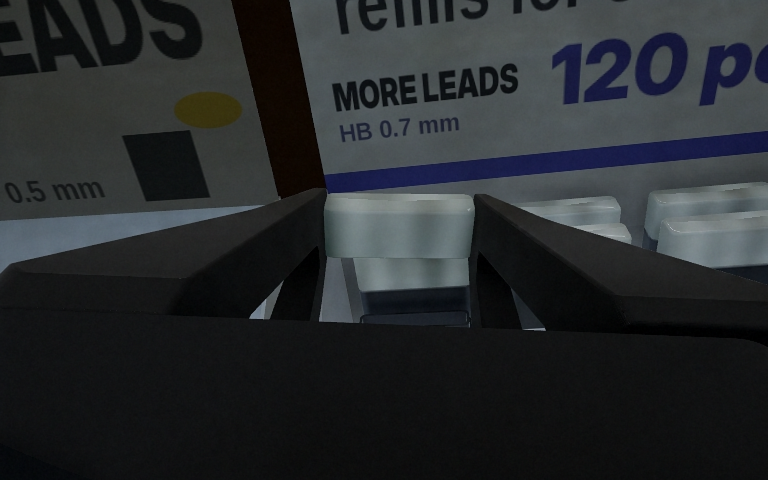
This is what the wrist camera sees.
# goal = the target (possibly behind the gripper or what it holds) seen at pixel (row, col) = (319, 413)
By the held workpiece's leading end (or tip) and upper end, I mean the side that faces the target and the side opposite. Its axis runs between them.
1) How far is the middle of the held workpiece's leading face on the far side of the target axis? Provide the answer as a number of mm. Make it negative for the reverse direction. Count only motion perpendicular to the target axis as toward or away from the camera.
-15.3
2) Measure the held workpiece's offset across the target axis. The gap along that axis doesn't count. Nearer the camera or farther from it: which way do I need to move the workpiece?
Farther from it.
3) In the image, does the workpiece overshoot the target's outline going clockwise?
No.
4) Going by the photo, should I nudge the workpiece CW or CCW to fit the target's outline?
Nudge it 4° CW.
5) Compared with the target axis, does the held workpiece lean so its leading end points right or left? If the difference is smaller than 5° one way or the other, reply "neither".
left
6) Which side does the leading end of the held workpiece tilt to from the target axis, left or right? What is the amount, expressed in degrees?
7° left
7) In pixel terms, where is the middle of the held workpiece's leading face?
(397, 248)
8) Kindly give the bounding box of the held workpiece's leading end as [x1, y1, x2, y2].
[323, 238, 472, 259]
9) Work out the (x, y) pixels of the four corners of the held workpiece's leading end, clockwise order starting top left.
(326, 238), (467, 239), (472, 259), (323, 258)
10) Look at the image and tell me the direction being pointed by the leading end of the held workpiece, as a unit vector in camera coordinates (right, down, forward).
[-0.01, 0.84, 0.54]
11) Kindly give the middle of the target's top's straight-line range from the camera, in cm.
16.3 cm
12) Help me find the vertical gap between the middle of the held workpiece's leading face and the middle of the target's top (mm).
34.4
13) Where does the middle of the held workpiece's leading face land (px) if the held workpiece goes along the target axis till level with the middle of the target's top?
(411, 360)
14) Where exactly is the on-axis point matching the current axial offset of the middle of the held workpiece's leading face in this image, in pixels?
(401, 212)
